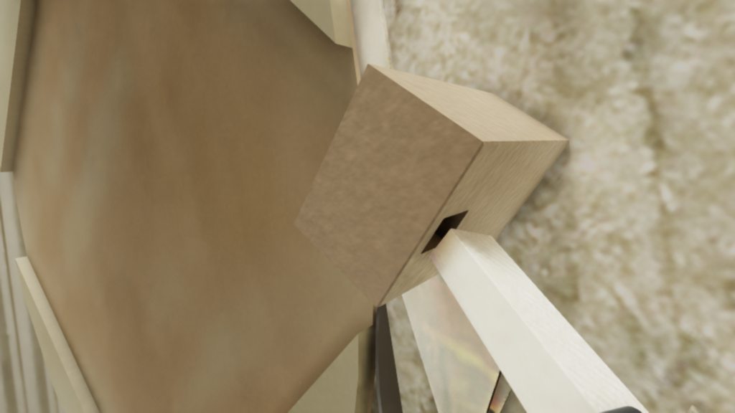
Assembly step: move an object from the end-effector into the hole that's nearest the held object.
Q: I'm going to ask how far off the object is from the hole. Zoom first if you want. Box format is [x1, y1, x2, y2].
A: [340, 103, 650, 413]
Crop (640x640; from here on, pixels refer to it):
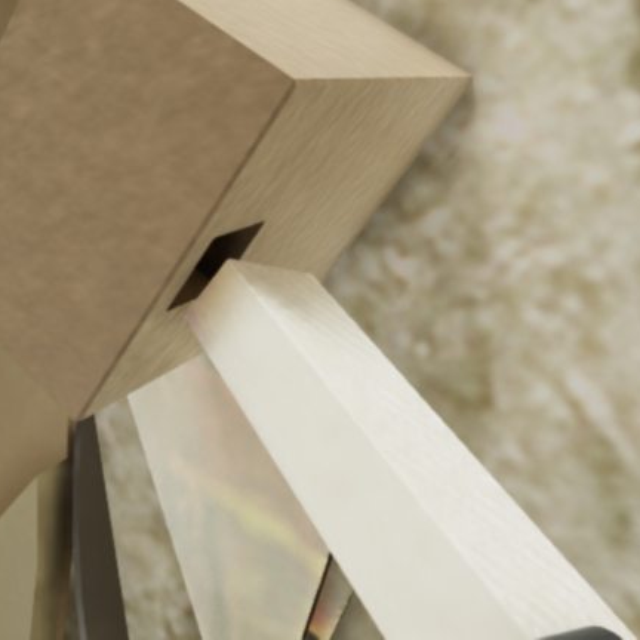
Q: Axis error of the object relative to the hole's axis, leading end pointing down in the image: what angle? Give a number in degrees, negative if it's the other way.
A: -12
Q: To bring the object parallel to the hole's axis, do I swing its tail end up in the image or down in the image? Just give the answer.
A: up
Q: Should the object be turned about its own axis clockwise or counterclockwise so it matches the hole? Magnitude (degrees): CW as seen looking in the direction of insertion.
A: 0°
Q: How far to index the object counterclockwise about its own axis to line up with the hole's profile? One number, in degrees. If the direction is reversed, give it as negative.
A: 0
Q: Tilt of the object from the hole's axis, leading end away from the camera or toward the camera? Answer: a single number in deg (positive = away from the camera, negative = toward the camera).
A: 25
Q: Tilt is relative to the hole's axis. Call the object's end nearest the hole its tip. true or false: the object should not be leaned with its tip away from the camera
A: true
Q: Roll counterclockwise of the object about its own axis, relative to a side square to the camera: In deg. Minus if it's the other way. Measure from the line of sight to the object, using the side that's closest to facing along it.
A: 30
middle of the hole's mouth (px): (217, 264)
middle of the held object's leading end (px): (246, 292)
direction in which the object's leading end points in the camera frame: [-0.33, -0.60, 0.72]
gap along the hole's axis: 5.5 mm
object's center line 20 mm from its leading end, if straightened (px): (369, 393)
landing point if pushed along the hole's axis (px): (215, 267)
